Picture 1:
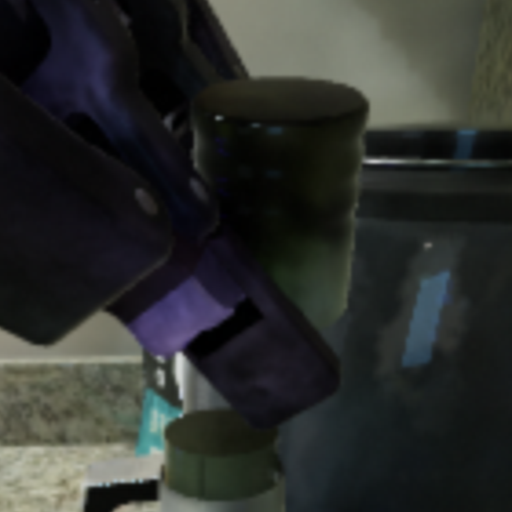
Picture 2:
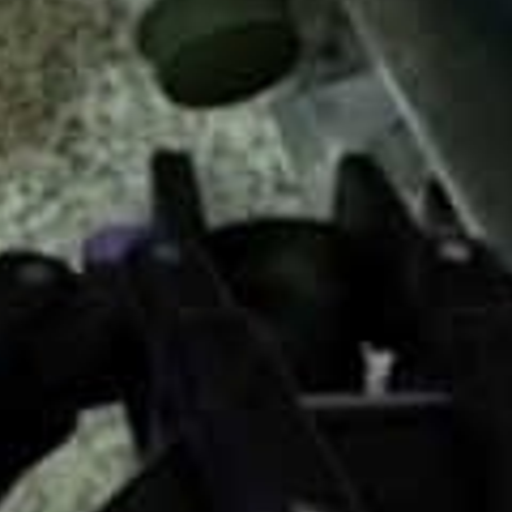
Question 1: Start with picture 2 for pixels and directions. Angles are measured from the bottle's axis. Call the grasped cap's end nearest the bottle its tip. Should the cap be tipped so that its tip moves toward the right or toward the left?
Its tip should move toward the left.

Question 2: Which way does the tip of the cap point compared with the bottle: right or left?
Right

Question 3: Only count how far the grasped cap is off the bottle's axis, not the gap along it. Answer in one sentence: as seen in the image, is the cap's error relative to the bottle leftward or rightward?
Its error is leftward.

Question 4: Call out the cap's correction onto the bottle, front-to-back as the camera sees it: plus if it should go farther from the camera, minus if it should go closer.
-10.8 mm

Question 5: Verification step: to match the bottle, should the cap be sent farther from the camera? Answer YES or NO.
NO

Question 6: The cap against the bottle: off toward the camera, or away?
away
